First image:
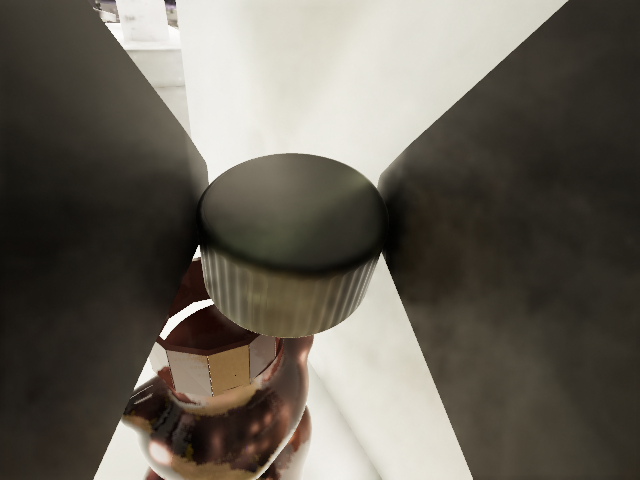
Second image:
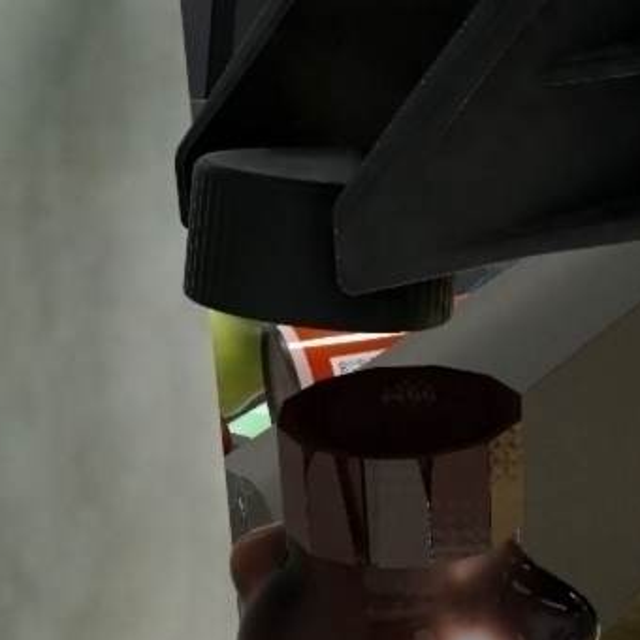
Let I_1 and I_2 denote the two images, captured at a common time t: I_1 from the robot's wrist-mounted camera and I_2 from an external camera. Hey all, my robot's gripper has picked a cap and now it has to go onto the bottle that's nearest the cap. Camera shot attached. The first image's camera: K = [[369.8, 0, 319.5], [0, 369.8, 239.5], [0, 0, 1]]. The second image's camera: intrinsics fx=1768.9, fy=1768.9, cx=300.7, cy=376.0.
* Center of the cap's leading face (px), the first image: (289, 264)
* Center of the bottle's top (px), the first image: (213, 297)
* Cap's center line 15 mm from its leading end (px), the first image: (293, 218)
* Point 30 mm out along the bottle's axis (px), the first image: (201, 188)
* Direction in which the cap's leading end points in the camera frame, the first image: [-0.11, 0.67, 0.73]
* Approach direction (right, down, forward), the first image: [-0.09, 0.80, 0.59]
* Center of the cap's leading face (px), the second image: (315, 305)
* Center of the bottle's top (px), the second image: (400, 409)
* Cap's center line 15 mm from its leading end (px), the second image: (325, 201)
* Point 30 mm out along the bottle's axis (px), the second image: (388, 197)
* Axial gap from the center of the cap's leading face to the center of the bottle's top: 10.7 mm
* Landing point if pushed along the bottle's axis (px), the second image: (320, 375)
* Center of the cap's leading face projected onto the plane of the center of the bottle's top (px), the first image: (287, 296)

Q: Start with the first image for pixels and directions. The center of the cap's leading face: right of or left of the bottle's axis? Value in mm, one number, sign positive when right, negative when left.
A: +18.1

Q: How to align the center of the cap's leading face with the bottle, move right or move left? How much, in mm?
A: 18.1 mm left

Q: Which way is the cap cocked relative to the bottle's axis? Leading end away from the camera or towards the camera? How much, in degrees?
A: 11 degrees away

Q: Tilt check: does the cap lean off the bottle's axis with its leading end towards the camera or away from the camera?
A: Away

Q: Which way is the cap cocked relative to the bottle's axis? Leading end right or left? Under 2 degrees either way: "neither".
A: neither

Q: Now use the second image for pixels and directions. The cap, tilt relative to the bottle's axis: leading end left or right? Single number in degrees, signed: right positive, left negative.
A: -9

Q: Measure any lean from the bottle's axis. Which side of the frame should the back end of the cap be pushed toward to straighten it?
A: Left

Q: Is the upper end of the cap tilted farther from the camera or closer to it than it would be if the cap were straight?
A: farther

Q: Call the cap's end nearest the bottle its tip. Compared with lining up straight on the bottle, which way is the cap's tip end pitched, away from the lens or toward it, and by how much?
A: Toward the lens, 6°
